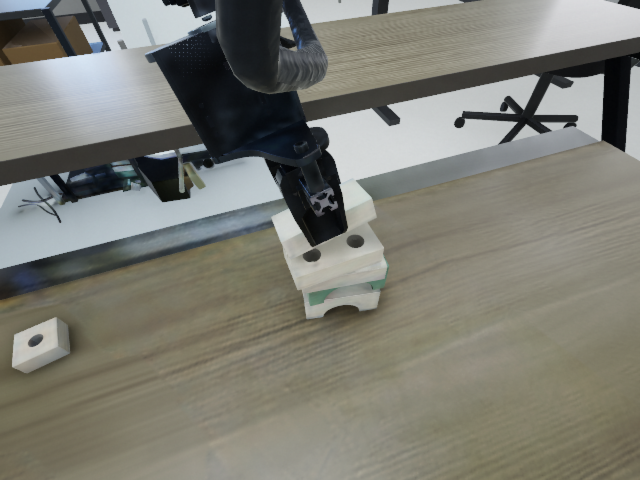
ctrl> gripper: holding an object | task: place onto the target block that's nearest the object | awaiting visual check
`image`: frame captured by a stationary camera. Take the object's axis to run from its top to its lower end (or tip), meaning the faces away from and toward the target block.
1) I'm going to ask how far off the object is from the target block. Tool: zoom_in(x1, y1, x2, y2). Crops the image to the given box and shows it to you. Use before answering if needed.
zoom_in(200, 110, 430, 340)
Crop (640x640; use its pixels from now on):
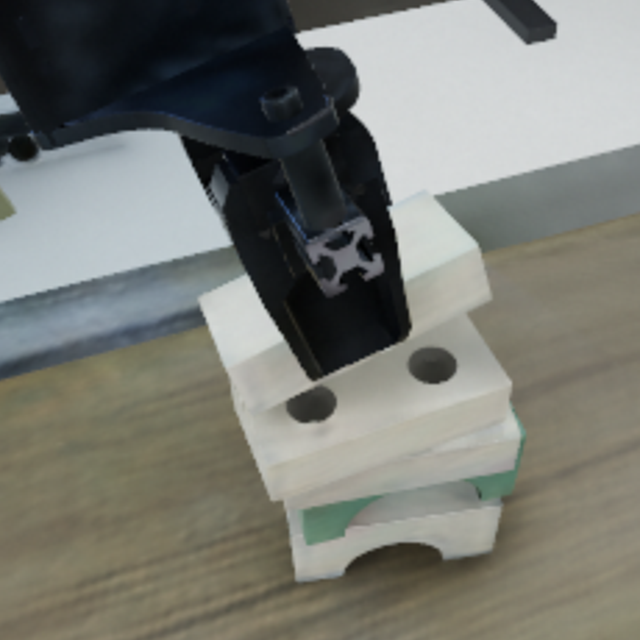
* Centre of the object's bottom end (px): (352, 323)
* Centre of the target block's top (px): (368, 376)
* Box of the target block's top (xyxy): [225, 297, 516, 467]
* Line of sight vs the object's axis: 53 degrees
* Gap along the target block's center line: 9.5 mm
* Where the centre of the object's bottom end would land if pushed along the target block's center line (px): (352, 350)
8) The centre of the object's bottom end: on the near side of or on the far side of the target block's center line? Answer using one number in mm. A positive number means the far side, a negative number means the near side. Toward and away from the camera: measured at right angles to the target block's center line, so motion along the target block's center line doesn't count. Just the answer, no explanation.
7.8
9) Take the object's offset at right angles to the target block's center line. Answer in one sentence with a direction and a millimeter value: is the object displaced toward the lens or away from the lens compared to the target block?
It is displaced 7.8 mm away from the lens.
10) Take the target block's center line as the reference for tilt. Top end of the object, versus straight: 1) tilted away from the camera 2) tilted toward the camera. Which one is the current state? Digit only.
1
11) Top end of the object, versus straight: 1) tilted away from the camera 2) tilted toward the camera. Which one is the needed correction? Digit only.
2
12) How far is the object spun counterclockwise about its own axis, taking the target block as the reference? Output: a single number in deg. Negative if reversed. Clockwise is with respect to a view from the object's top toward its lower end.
0
